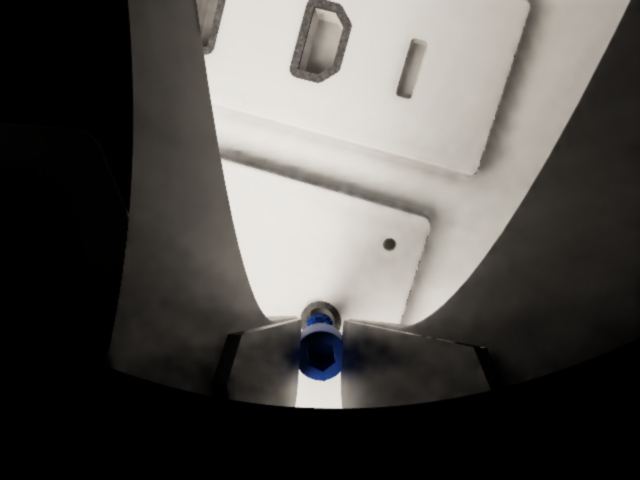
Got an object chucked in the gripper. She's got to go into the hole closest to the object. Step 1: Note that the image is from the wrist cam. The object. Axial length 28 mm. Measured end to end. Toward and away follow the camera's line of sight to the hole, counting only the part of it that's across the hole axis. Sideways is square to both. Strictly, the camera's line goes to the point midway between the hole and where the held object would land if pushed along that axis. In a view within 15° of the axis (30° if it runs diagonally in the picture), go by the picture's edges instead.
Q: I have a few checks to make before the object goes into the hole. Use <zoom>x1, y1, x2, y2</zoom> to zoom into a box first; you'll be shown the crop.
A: <zoom>280, 290, 380, 390</zoom>
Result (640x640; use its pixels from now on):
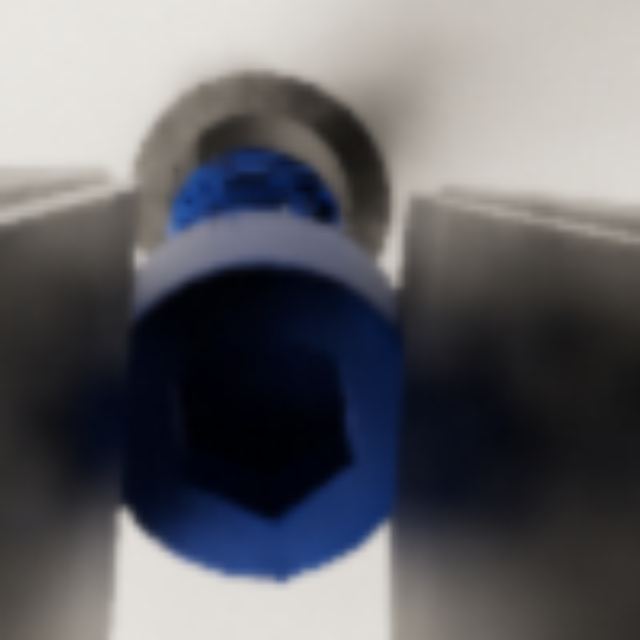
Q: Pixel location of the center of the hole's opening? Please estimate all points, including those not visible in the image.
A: (259, 202)
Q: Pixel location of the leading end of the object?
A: (255, 229)
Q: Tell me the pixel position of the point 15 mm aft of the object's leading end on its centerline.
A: (258, 323)
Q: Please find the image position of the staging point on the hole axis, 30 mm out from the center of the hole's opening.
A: (159, 403)
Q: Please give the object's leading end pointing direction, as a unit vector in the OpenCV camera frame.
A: [-0.01, -0.09, 1.00]
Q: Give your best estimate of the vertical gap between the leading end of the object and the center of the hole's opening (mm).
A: 3.1
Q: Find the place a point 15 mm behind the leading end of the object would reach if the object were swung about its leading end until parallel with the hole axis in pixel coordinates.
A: (209, 323)
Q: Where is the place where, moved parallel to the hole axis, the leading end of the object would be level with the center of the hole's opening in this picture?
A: (263, 211)
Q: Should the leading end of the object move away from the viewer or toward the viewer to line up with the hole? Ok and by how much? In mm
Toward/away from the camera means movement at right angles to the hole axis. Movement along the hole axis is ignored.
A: 0.3 mm toward
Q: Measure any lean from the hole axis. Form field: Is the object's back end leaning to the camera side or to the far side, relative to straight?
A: The back end leans 4° to the camera side.
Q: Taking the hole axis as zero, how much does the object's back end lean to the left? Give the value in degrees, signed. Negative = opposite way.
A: -7
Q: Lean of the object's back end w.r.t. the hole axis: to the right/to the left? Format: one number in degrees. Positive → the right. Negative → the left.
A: 7
